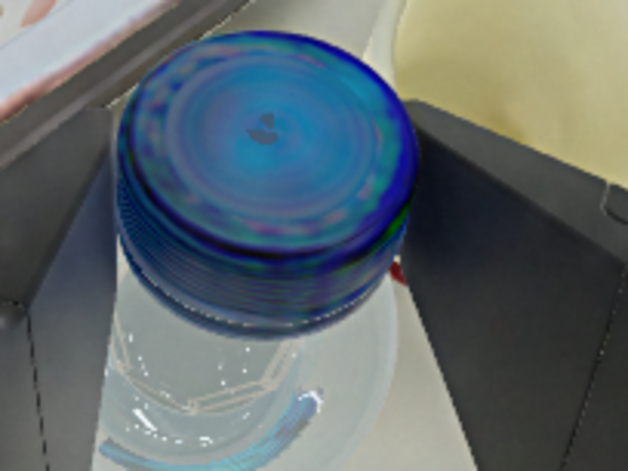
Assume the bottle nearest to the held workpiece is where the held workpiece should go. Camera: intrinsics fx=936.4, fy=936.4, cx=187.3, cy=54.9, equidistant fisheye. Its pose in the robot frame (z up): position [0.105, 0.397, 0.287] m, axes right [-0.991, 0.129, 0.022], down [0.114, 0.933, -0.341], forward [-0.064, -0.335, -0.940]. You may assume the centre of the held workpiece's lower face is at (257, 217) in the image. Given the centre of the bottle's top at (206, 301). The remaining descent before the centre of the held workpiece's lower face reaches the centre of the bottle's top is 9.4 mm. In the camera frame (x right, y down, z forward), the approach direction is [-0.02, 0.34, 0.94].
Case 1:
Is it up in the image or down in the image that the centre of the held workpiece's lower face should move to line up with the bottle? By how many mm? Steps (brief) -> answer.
Lower end at (257, 217), bottle at (206, 301)
Gap along the axis ≈ 9.4 mm
Pushed straight on, it lands at (250, 230)
Its miss has a component of 71.3 px up in the image
Scale that way ≈ 8.0 px/mm
Offset = 71.3 / 8.0 = 8.9 mm
Final answer: down, 8.9 mm
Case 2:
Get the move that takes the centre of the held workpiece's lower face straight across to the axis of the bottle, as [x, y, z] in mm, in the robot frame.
[6.6, 8.1, 0.0]
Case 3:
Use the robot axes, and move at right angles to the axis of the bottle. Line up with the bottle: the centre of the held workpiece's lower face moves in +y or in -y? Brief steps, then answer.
Move right ≈ -5.5 mm, along [-0.99, 0.13, 0.00]
Move down in the image ≈ 8.9 mm, along [0.13, 0.99, 0.00]
y: -5.5 × 0.13 + 8.9 × 0.99 = 8.1 mm
Final answer: +y
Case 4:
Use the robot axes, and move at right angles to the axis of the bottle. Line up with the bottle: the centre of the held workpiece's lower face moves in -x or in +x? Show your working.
Move right ≈ -5.5 mm, along [-0.99, 0.13, 0.00]
Move down in the image ≈ 8.9 mm, along [0.13, 0.99, 0.00]
x: -5.5 × -0.99 + 8.9 × 0.13 = 6.6 mm
Final answer: +x
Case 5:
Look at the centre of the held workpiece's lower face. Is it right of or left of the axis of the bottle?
right
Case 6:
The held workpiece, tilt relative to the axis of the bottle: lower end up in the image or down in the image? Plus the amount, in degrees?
down, 23°
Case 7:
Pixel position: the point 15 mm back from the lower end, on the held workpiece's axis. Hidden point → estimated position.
(271, 136)
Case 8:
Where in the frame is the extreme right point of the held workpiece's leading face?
(395, 216)
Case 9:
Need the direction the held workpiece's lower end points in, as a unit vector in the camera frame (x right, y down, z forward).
[-0.03, 0.69, 0.73]
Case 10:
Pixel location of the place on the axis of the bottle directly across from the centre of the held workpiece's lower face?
(210, 294)
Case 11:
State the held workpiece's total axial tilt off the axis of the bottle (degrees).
23°
